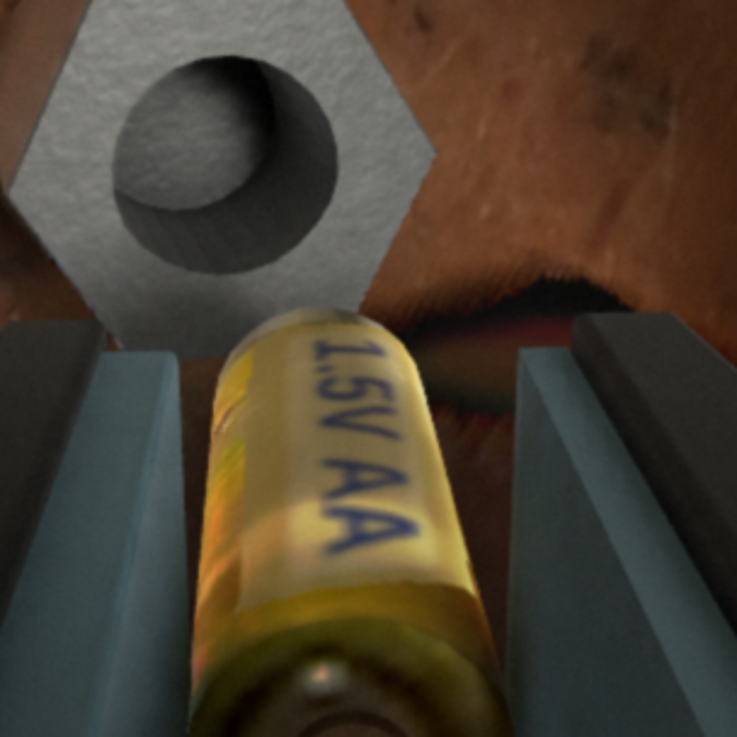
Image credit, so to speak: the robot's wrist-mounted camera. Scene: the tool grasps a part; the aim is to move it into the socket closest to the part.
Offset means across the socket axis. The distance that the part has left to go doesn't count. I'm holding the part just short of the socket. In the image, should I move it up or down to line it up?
up

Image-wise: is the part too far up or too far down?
Too far down

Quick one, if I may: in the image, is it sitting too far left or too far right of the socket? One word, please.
right

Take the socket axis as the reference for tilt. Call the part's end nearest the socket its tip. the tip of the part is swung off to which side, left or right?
right

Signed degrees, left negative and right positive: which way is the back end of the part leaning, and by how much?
-11°

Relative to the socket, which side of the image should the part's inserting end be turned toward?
Left
